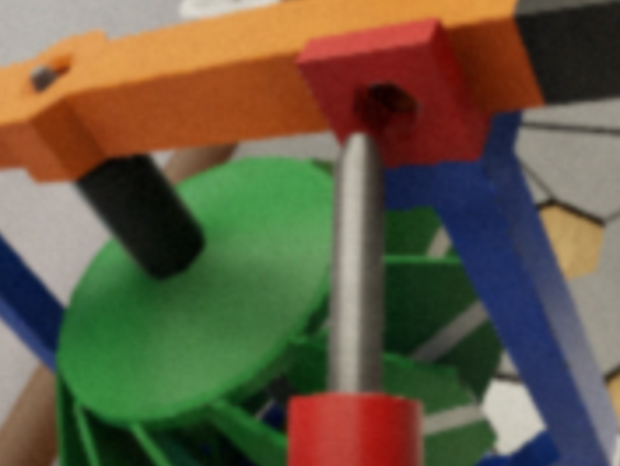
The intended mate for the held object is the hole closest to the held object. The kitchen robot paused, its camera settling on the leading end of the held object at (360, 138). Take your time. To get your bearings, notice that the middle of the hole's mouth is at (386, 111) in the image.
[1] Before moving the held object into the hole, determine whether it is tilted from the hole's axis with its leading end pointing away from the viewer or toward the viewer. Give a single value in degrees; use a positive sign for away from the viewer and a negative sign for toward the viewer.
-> -14
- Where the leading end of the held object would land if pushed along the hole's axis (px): (366, 123)
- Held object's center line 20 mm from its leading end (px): (356, 298)
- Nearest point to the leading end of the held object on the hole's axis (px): (380, 125)
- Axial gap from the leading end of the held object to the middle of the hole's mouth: 2.6 mm
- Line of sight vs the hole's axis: 46°
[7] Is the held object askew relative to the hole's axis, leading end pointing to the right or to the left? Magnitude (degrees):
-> 20° left
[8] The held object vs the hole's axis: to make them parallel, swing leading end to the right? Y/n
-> Yes
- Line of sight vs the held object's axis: 64°
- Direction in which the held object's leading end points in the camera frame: [-0.01, -0.90, 0.44]
